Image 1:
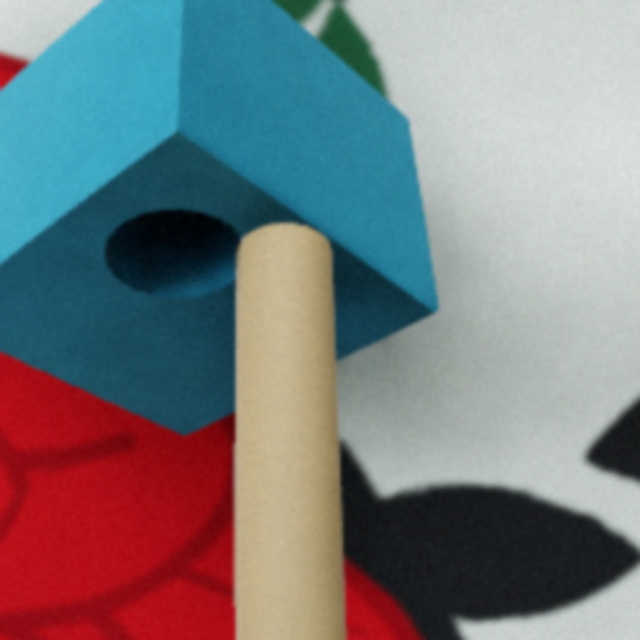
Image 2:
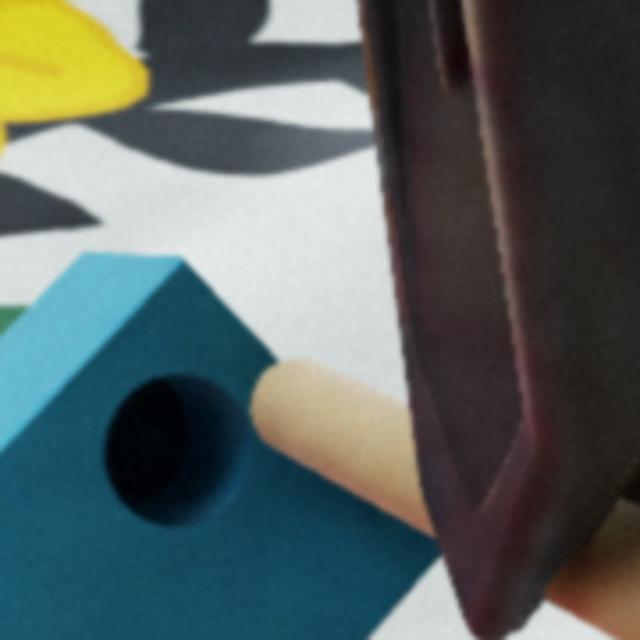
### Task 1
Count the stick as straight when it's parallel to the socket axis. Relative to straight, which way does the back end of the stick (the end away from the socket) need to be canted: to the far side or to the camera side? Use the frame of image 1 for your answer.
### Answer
Camera side
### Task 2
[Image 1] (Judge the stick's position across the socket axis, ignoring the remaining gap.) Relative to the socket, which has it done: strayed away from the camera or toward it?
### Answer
toward
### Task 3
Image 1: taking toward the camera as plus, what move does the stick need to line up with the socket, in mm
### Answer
-3.5 mm
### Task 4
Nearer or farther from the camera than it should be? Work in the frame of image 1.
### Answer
nearer
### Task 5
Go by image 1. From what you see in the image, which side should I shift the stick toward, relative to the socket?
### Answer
The left
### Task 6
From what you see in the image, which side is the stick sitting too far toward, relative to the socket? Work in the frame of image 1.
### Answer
The right
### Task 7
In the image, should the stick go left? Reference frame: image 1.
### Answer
Yes
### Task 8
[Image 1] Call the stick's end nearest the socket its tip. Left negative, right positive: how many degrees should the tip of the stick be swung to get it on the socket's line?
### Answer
-2°
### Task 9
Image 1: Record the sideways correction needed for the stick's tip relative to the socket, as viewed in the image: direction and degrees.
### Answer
Left, 2°
